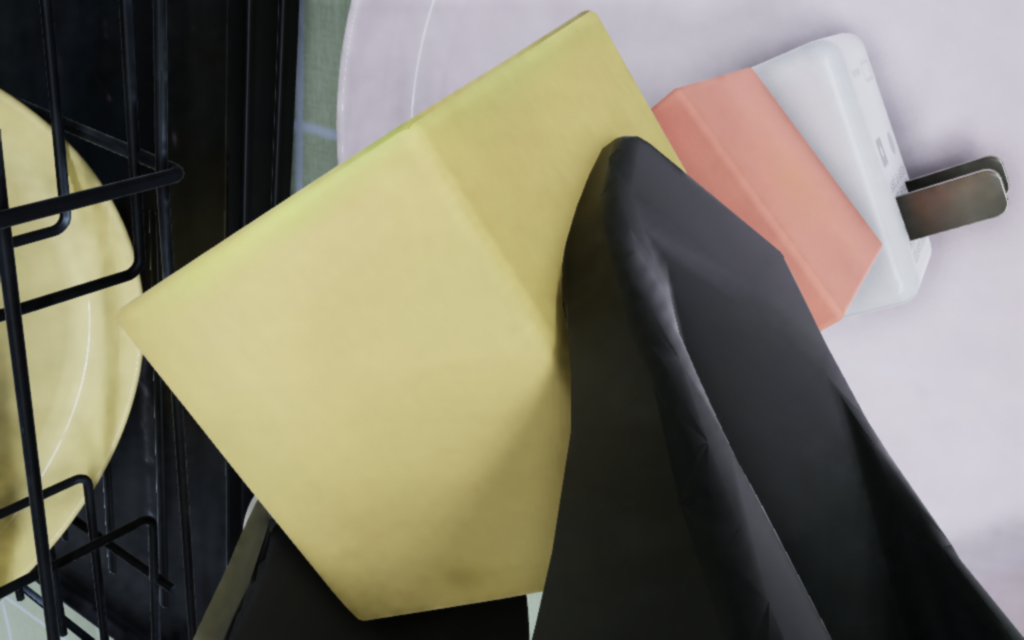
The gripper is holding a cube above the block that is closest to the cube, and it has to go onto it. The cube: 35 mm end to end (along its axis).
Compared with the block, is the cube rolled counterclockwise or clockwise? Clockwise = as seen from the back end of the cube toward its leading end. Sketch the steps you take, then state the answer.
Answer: Across its leading end, its midline runs from (455, 92) to (624, 366)
Matched to the block, that would run from (433, 111) to (649, 354)
So it's rolled about 11° clockwise
So: Clockwise

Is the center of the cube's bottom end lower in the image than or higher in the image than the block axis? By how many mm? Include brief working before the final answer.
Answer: Leading end at (544, 235), block at (652, 276)
Gap along the axis ≈ 26.5 mm
Pushed straight on, it lands at (638, 185)
Its miss has a component of 87.9 px up in the image
Scale that way ≈ 7.33 px/mm
Offset = 87.9 / 7.33 = 12.0 mm
So: 12.0 mm higher

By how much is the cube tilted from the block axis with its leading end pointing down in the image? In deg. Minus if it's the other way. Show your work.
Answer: Leading end at (544, 235)
30 mm back along its center line: (406, 394)
If it were straight, that would be at (360, 332)
The difference has a component of 54.6 px down in the image
At about 11.95 px/mm, that's 54.6 / 11.95 = 4.6 mm
Its back end leans asin(4.6 / 30) = 9° that way, so its leading end points up in the image
So: -9

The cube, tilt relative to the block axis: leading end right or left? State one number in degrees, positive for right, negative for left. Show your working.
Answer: Leading end at (544, 235)
30 mm back along its center line: (406, 394)
If it were straight, that would be at (360, 332)
The difference has a component of 39.6 px right
At about 10.85 px/mm, that's 39.6 / 10.85 = 3.6 mm
Its back end leans asin(3.6 / 30) = 7° that way, so its leading end points left
So: -7

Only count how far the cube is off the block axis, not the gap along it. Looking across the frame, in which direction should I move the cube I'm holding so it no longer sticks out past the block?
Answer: To the right.

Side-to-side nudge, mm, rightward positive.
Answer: 2.7 mm

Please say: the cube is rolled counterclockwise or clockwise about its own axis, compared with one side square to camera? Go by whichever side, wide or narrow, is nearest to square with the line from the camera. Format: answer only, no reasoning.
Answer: Clockwise

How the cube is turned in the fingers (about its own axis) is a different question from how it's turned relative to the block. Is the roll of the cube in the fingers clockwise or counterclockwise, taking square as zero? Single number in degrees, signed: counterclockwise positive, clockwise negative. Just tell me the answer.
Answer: -11
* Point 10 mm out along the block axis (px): (623, 299)
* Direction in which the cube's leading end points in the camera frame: [0.38, -0.48, 0.79]
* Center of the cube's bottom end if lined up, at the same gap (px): (564, 345)
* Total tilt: 11 degrees
